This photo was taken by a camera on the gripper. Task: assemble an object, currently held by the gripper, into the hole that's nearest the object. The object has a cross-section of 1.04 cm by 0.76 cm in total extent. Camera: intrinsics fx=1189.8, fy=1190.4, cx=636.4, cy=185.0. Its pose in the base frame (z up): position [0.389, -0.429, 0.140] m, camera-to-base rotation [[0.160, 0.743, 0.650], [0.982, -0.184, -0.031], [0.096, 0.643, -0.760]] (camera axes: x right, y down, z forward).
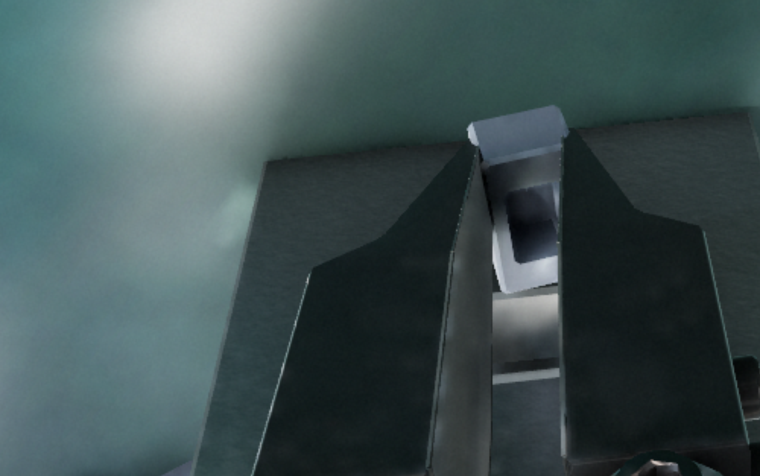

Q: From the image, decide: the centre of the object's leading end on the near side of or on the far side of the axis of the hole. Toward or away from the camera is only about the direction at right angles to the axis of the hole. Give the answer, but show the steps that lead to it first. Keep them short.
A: Leading end at (540,266), hole at (531,332)
Gap along the axis ≈ 9.3 mm
Pushed straight in, it lands at (548,320)
Its miss has a component of 9.5 px to the far side
Scale that way ≈ 5.97 px/mm
Offset = 9.5 / 5.97 = 1.6 mm
Answer: far side

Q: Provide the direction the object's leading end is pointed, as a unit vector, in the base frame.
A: [0.99, -0.11, 0.02]

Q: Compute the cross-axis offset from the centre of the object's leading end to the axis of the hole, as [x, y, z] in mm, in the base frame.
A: [-0.2, -2.1, 1.8]

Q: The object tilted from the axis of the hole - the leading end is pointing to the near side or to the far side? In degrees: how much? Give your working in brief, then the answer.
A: If it were straight, the object would be seen about 46° from end-on
It's seen about 47° from end-on
Its back end leans 47 - 46 = 1° to the far side, so its leading end points to the near side
Answer: 1° to the near side

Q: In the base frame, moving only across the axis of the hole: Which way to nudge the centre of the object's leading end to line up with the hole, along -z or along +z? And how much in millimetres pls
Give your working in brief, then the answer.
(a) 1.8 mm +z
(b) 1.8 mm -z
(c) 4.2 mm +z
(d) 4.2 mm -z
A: Move right ≈ -2.3 mm, along [0.10, 0.99, -0.09]
Move to the far side ≈ -1.6 mm, along [-0.01, -0.08, -1.00]
z: -2.3 × -0.09 + -1.6 × -1.0 = 1.8 mm
Answer: a

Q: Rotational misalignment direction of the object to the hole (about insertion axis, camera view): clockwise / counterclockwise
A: counterclockwise

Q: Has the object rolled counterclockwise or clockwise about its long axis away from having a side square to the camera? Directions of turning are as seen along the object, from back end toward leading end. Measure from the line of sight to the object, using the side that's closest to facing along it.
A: counterclockwise

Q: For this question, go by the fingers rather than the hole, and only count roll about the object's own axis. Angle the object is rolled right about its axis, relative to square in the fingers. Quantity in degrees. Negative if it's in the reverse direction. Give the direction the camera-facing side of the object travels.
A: 11
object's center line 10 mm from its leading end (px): (530,201)
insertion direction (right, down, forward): [0.06, 0.76, 0.65]
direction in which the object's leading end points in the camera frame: [0.06, 0.77, 0.63]
